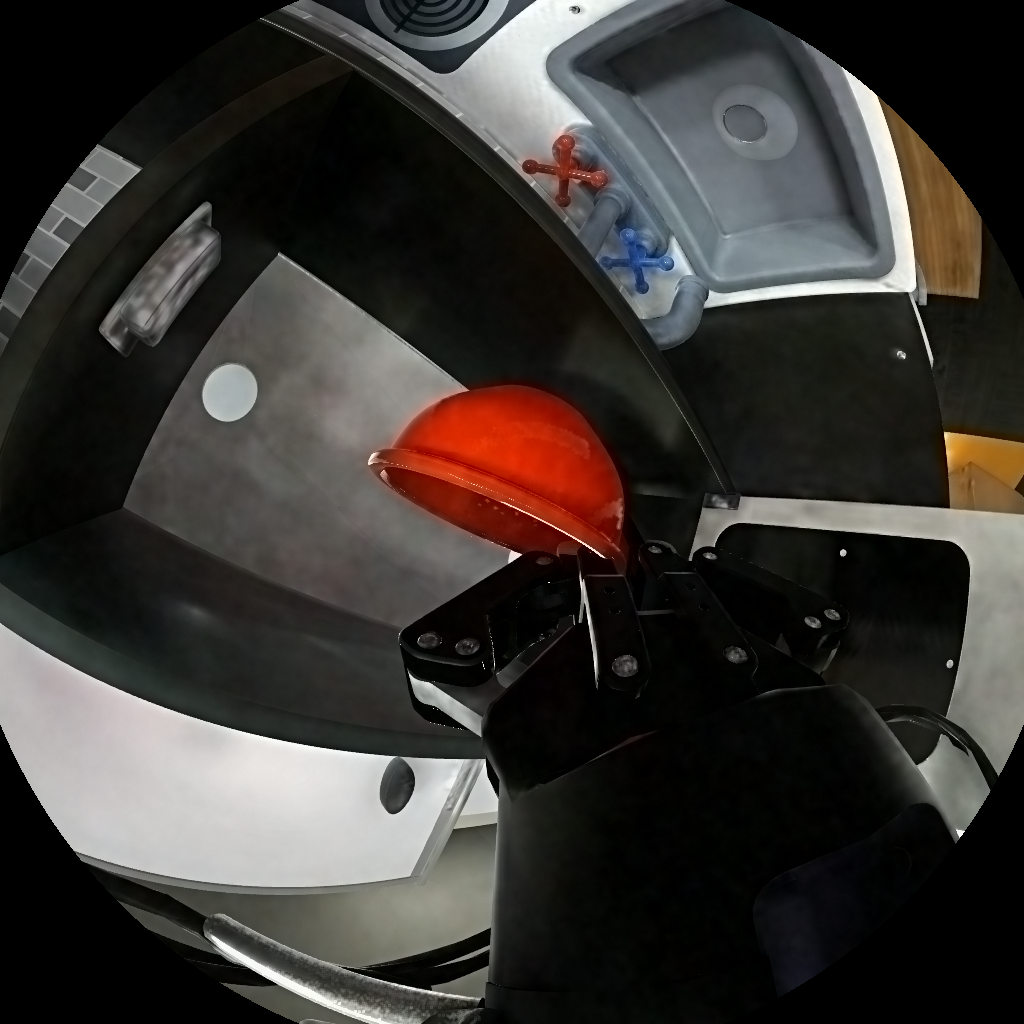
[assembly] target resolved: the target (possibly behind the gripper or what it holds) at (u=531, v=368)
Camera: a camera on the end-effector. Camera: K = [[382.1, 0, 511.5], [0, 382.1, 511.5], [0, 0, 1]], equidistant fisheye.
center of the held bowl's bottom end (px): (539, 417)
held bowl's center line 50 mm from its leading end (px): (493, 522)
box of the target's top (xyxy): [278, 71, 731, 503]
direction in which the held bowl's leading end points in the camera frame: [0.39, -0.90, 0.20]
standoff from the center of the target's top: 30.7 mm
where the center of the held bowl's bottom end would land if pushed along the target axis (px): (563, 364)
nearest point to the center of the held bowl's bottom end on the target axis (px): (507, 418)
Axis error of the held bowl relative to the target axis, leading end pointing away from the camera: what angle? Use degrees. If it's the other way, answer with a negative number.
0
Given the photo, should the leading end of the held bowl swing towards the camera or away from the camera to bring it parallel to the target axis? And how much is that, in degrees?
0°
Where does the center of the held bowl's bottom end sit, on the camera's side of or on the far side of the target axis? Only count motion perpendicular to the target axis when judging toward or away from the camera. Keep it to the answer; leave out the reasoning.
camera's side
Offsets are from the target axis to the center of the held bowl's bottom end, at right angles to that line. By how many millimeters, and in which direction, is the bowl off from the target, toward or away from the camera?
14.9 mm toward the camera
